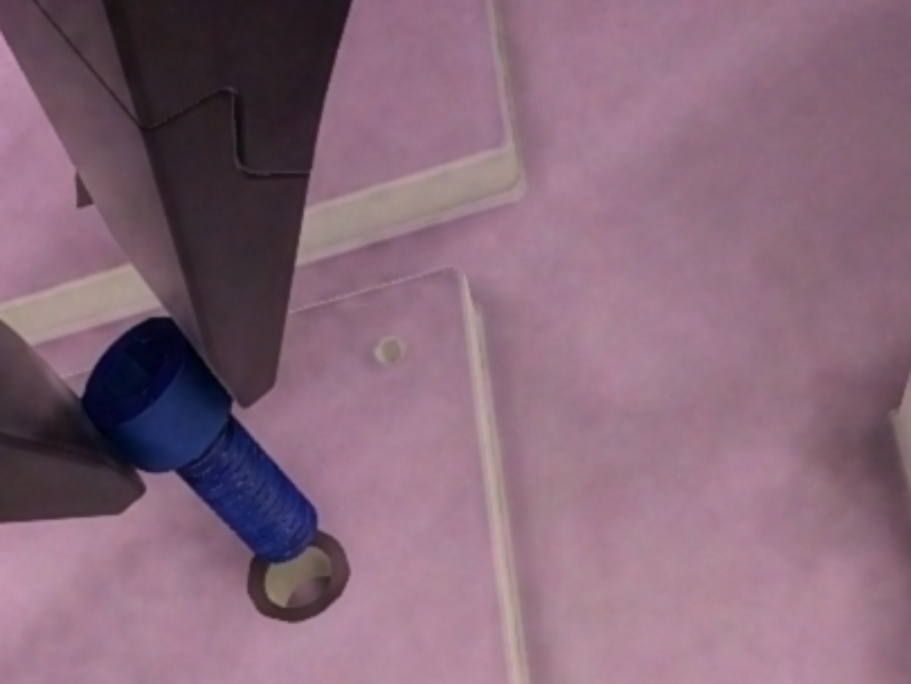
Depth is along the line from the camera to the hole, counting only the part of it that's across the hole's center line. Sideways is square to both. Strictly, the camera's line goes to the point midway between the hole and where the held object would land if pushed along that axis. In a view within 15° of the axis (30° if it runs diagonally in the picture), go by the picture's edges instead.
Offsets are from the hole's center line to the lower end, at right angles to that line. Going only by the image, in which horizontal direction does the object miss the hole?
Rightward
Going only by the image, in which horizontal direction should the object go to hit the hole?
Leftward
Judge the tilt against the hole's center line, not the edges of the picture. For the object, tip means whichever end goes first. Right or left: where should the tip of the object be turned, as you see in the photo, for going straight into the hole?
left
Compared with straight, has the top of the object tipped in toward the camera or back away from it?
It has tipped 15 degrees back away from the camera.
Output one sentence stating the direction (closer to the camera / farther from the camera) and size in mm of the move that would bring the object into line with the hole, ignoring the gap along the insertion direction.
Move it 2.5 mm farther from the camera.
